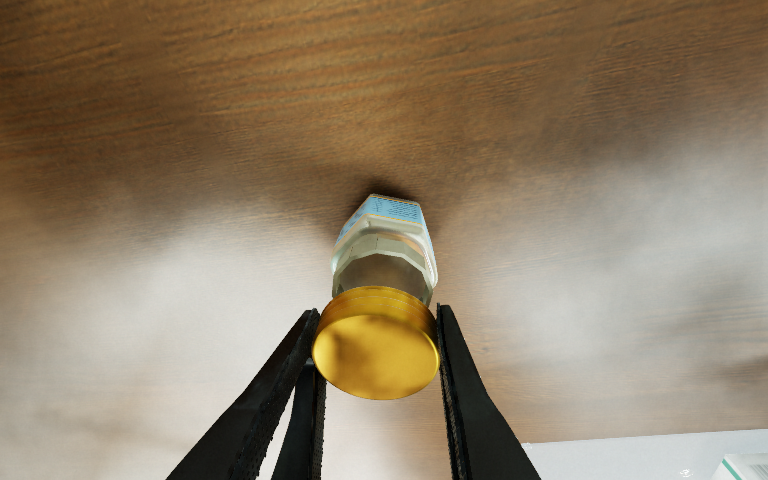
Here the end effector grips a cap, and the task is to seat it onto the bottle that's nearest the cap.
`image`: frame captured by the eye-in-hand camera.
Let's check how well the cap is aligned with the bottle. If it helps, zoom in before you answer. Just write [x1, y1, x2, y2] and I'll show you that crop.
[250, 230, 460, 440]
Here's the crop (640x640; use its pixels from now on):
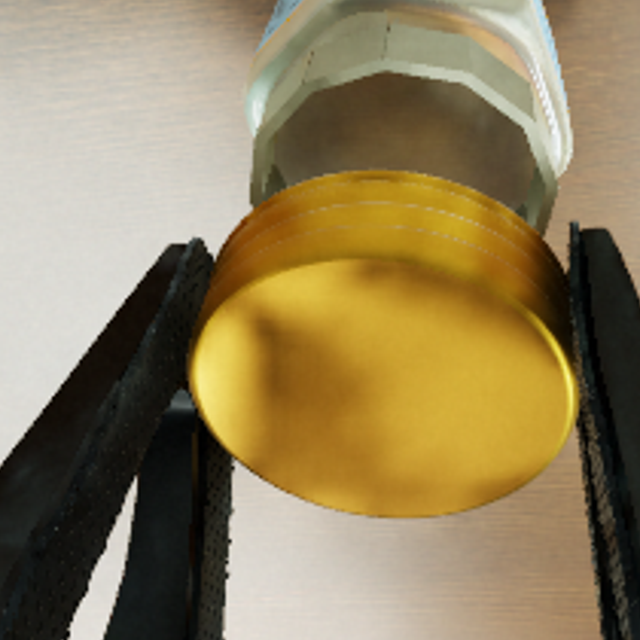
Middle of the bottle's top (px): (401, 194)
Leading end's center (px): (390, 315)
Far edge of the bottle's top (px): (390, 307)
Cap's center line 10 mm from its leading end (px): (381, 389)
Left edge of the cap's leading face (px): (211, 293)
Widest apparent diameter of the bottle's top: 307 px
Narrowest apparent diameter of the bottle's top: 244 px
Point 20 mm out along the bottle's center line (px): (388, 331)
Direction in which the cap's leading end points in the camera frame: [0.08, -0.46, 0.88]
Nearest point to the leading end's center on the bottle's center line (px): (397, 235)
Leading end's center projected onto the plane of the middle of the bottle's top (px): (394, 271)

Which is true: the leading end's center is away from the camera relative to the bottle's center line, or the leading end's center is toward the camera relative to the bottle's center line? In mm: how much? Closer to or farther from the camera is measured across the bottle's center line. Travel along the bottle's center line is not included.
Away, 11.6 mm
